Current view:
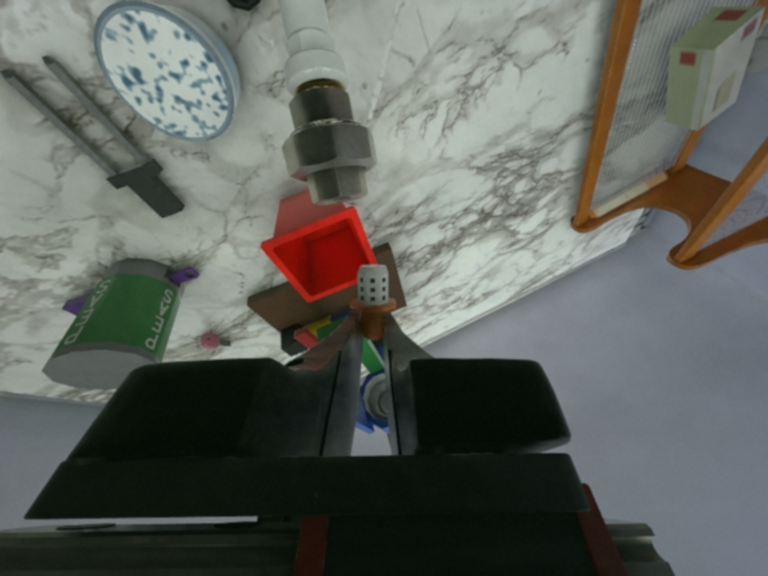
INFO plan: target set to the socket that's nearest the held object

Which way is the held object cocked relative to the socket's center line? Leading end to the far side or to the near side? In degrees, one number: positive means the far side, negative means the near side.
4
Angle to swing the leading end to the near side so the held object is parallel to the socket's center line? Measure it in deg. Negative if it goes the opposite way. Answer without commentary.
4
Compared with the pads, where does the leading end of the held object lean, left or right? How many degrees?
1° right
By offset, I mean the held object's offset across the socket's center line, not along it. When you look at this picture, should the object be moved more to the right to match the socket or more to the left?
left
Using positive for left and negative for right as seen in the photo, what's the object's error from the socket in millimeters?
-10 mm
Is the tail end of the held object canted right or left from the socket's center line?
Left
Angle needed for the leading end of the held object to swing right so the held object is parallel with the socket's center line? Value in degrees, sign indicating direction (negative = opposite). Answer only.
-10
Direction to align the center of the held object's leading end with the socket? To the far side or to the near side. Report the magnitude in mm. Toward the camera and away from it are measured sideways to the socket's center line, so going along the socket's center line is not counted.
Unclear from this view: probably between 18 mm to the near side and 5 mm to the far side. A closer look or another angle would help.
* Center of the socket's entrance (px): (341, 200)
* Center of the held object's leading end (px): (373, 266)
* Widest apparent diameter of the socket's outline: 39 px
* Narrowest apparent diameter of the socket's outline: 3 px
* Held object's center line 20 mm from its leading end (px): (373, 300)
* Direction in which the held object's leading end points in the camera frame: [0.00, -0.98, -0.20]
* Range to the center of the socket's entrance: 13.0 cm
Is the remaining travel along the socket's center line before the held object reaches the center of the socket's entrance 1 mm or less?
No
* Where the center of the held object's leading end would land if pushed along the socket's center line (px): (360, 198)
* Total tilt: 11°
